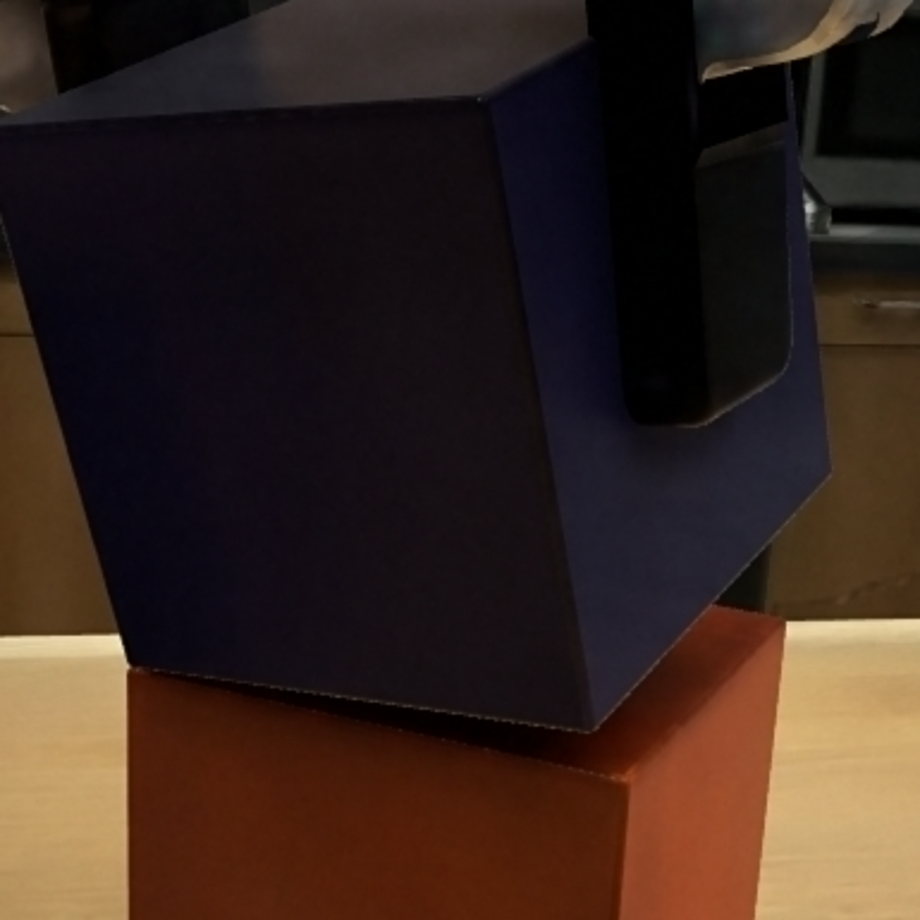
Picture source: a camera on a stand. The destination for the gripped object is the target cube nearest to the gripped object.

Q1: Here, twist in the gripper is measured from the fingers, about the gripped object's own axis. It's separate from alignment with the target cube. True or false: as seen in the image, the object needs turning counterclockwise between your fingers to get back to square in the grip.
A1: True
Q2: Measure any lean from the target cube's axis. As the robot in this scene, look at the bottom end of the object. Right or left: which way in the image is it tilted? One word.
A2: right
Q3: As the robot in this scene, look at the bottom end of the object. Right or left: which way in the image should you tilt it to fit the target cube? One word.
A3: left
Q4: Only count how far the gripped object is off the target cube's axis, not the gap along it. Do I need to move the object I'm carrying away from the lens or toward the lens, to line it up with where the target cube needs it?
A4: I need to move it away from the lens.
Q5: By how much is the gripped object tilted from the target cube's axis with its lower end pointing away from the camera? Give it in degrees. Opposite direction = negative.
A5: 8
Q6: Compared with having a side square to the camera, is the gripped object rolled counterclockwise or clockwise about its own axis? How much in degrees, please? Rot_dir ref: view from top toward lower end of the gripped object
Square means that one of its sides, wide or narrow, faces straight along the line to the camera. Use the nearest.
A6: Clockwise, 35°
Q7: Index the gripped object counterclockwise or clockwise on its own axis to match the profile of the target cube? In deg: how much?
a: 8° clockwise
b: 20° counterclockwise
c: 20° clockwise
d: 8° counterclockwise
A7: d
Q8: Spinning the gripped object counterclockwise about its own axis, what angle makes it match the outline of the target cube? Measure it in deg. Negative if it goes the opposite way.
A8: 8
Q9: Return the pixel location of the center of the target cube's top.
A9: (476, 640)
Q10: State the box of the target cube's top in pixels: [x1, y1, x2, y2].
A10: [119, 539, 792, 780]
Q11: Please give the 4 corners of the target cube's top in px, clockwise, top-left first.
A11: (119, 666), (366, 539), (792, 616), (629, 780)
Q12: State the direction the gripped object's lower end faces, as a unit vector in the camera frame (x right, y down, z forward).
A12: [0.19, 0.88, 0.43]
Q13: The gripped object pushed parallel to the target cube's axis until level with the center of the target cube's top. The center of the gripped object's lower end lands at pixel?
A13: (483, 664)
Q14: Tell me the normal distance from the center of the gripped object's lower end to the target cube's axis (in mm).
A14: 6.9 mm
